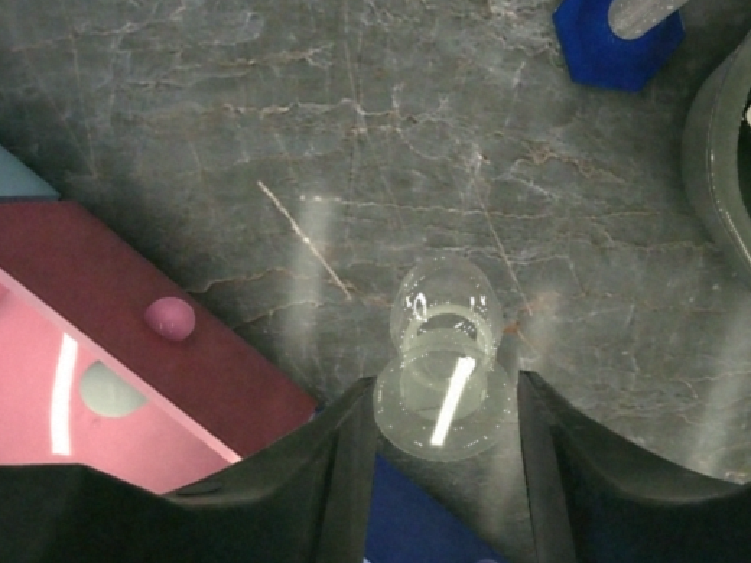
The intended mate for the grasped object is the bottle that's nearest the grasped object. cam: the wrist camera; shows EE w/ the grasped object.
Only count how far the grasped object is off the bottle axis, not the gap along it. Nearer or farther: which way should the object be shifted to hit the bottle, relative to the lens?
Farther

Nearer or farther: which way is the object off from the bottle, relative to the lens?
Nearer

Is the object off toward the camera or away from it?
toward

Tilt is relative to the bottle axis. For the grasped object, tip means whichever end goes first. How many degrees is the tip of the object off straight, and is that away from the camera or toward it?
15°, toward the camera

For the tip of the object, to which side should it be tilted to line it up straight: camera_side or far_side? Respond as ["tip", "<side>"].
["tip", "far_side"]

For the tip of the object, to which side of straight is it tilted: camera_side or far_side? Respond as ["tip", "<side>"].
["tip", "camera_side"]

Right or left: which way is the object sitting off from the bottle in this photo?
left
